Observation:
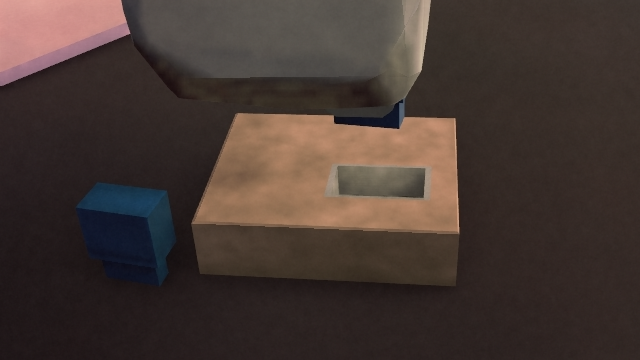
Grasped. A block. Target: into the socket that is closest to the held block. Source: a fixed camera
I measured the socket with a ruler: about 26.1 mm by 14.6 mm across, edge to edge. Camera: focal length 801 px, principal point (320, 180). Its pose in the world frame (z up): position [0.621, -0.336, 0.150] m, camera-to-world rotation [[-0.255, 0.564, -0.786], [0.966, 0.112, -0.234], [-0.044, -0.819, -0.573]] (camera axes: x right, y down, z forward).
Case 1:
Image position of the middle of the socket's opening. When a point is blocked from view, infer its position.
(378, 181)
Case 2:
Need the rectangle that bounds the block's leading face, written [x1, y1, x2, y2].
[334, 111, 404, 129]
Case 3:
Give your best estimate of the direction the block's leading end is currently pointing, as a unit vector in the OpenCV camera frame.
[0.07, 0.82, 0.57]
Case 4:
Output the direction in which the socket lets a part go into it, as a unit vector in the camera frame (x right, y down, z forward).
[0.04, 0.82, 0.57]
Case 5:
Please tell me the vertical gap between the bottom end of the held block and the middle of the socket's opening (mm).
21
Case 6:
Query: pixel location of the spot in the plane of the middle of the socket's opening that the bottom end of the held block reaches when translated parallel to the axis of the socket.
(370, 184)
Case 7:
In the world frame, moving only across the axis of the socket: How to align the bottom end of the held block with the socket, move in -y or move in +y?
+y
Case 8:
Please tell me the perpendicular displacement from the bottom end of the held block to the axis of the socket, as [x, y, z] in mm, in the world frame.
[-2.1, 2.1, 0.0]
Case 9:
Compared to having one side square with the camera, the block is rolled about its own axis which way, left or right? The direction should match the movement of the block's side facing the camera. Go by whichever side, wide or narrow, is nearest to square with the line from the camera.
left
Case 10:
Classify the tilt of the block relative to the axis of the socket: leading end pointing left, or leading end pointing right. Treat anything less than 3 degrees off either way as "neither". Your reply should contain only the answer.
neither
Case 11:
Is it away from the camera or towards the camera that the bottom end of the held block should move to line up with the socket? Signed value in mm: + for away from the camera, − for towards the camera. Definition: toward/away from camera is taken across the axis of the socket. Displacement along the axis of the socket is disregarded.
+2
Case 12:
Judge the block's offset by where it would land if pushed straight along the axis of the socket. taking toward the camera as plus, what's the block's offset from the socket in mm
+2 mm
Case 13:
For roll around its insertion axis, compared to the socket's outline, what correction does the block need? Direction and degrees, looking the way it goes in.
Counterclockwise 9°
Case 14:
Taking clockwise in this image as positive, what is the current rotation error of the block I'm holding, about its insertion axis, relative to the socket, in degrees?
+9°
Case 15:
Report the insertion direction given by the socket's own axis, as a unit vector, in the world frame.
[0.00, 0.00, -1.00]
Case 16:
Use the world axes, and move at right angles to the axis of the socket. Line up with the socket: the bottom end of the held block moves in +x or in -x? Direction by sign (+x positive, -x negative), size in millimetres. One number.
-2
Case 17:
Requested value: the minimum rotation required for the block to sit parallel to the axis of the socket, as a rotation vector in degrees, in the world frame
[-1, 0, 0]
